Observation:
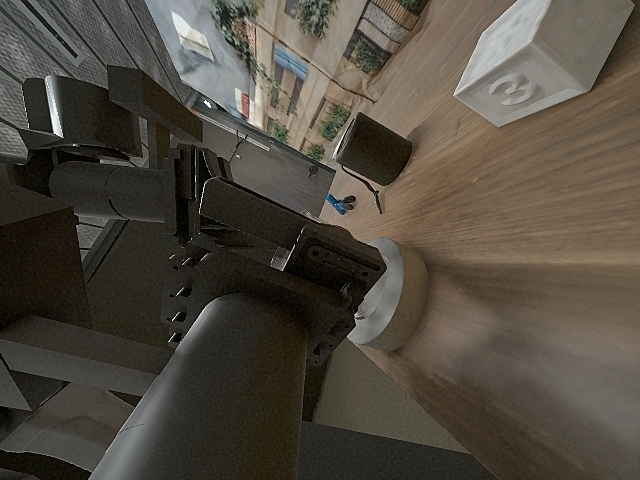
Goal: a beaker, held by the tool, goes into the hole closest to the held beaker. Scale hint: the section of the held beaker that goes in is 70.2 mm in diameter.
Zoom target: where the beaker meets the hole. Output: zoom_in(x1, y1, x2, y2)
zoom_in(280, 210, 450, 380)
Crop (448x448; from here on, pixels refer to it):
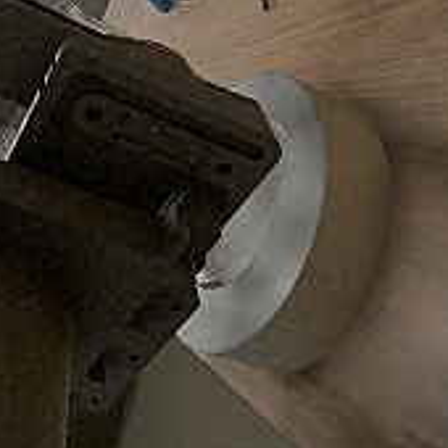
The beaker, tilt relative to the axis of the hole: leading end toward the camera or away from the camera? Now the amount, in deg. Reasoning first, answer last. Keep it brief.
If it were straight, the beaker would be seen about 60° from end-on
It's seen about 70° from end-on
Its rear end leans 70 - 60 = 10° away from the camera, so its leading end points toward the camera
Answer: Toward, 10°
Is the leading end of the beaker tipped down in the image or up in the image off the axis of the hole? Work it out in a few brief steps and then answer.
Leading end at [237, 200]
10 mm back along its center line: [215, 188]
If it were straight, that would be at [215, 192]
The difference has a component of 3.7 px up in the image
At about 2.62 px/mm, that's 3.7 / 2.62 = 1.4 mm
Its rear end leans asin(1.4 / 10) = 8° that way, so its leading end points down in the image
Answer: Down
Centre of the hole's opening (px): [223, 199]
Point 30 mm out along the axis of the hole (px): [163, 176]
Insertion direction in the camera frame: [0.90, 0.38, 0.20]
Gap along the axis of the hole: 7.4 mm
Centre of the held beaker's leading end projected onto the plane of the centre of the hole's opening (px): [253, 207]
